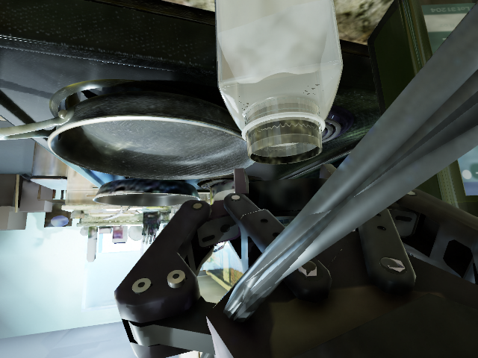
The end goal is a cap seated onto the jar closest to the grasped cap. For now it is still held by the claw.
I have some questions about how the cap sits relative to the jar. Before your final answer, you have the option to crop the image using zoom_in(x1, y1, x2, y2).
zoom_in(200, 90, 350, 240)
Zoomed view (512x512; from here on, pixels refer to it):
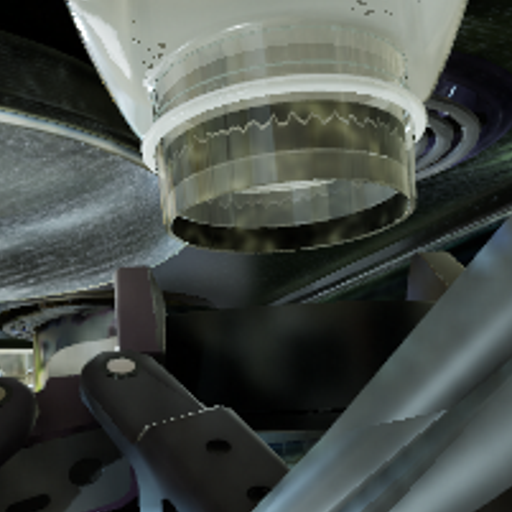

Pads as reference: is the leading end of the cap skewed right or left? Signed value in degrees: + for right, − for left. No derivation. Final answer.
0

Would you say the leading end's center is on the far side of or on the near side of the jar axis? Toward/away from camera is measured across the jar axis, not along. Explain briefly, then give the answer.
Leading end at x=297, y=313, jar at x=287, y=220
Gap along the axis ≈ 20.2 mm
Pushed straight on, it lands at x=287, y=208
Its miss has a component of 12.4 px to the near side
Scale that way ≈ 1.51 px/mm
Offset = 12.4 / 1.51 = 8.2 mm
Answer: Near side

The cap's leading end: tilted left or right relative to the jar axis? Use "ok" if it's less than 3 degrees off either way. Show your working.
Leading end at x=297, y=313
10 mm back along its center line: x=300, y=368
If it were straight, that would be at x=302, y=368
The difference has a component of 1.8 px left
At about 5.63 px/mm, that's 1.8 / 5.63 = 0.3 mm
Its tail end leans asin(0.3 / 10) = 2° that way, so its leading end points right
Answer: ok

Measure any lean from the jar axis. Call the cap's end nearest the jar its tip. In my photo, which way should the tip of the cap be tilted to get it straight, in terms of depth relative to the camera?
Away from the camera

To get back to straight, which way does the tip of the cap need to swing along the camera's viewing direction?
Away from the camera
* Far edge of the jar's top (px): x=290, y=251
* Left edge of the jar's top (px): x=164, y=233
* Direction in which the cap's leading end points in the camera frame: [-0.04, -1.00, 0.08]
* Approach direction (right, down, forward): [-0.05, -0.98, 0.20]
